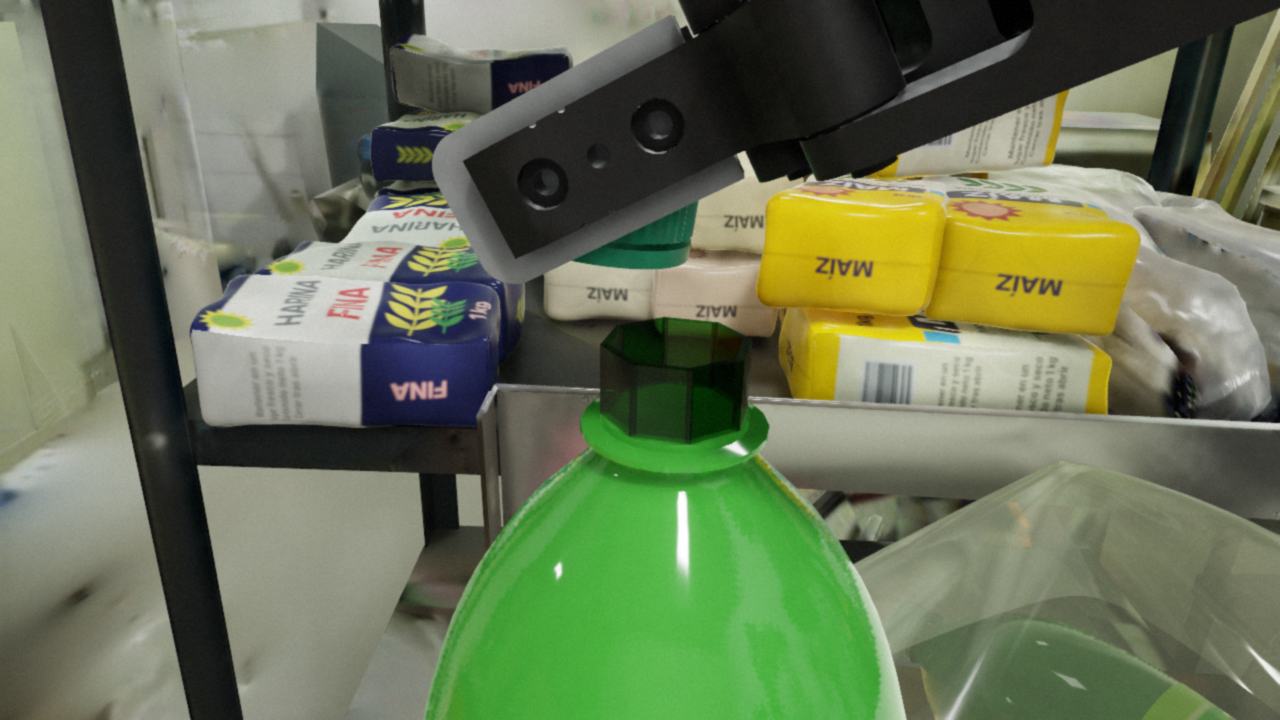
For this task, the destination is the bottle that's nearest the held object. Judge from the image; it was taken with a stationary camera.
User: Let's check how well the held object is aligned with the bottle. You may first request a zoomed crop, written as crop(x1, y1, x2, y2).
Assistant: crop(200, 0, 770, 570)
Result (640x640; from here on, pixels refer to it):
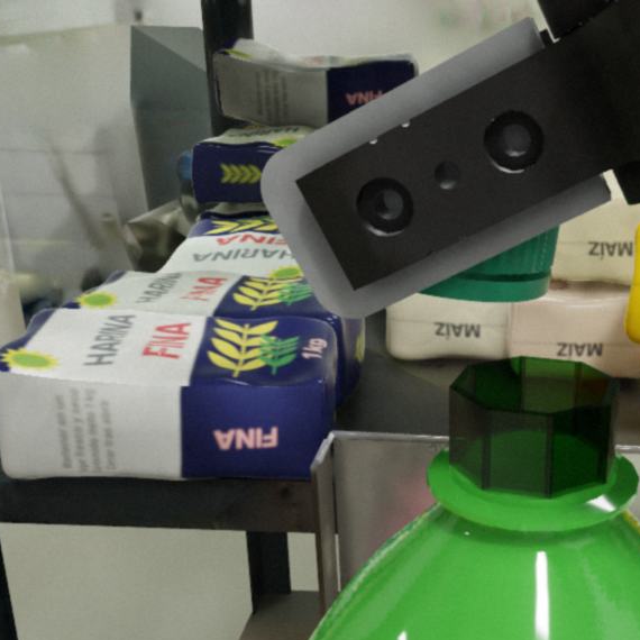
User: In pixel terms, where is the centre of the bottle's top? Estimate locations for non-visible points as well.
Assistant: [535, 383]
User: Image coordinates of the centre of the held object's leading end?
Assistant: [440, 270]
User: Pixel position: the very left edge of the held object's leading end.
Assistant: [332, 251]
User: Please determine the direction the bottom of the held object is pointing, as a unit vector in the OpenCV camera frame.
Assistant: [-0.17, 0.92, 0.35]
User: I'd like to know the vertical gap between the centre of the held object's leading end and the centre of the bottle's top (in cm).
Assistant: 1.72
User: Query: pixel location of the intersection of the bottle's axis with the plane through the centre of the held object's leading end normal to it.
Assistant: [539, 271]
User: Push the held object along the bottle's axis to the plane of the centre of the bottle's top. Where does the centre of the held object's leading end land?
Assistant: [441, 381]
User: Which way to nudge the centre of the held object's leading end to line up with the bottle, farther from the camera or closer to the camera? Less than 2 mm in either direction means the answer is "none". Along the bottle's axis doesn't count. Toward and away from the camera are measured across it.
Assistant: none
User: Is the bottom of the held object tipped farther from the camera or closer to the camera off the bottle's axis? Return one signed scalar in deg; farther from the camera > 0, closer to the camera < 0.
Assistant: -1.2
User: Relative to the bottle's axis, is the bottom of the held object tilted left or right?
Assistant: Left
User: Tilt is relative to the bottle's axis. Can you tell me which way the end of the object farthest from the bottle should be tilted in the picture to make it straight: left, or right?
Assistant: Left
